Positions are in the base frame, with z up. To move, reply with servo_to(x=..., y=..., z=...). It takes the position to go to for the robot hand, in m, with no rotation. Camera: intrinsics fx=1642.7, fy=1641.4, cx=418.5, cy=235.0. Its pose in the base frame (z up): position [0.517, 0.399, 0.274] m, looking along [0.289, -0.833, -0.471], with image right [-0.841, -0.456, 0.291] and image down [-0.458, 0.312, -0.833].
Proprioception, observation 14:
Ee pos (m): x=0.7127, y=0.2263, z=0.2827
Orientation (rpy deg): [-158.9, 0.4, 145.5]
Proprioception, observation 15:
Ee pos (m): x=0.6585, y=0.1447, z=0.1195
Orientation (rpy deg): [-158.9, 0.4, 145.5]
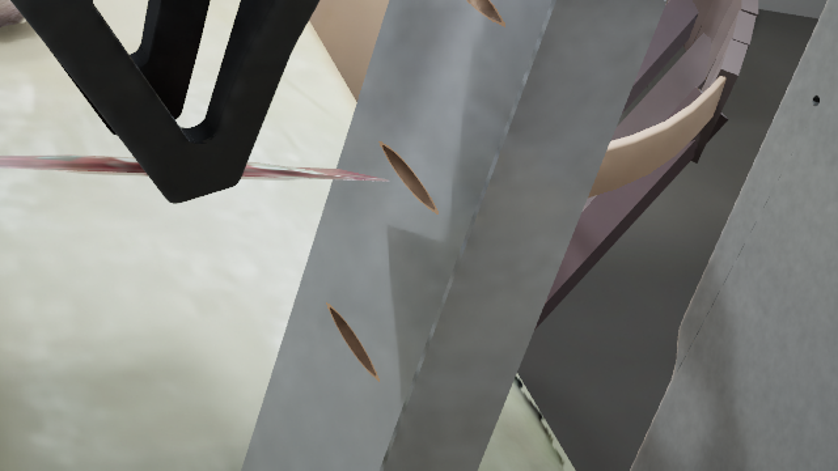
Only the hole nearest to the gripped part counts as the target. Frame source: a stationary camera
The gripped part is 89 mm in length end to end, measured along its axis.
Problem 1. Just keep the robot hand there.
servo_to(x=0.6585, y=0.1447, z=0.1195)

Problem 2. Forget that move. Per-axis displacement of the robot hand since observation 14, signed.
x=-0.0542, y=-0.0816, z=-0.1632

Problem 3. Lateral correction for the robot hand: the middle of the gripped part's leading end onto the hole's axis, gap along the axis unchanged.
servo_to(x=0.6584, y=0.1448, z=0.1194)

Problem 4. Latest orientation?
[-158.9, 0.4, 145.5]
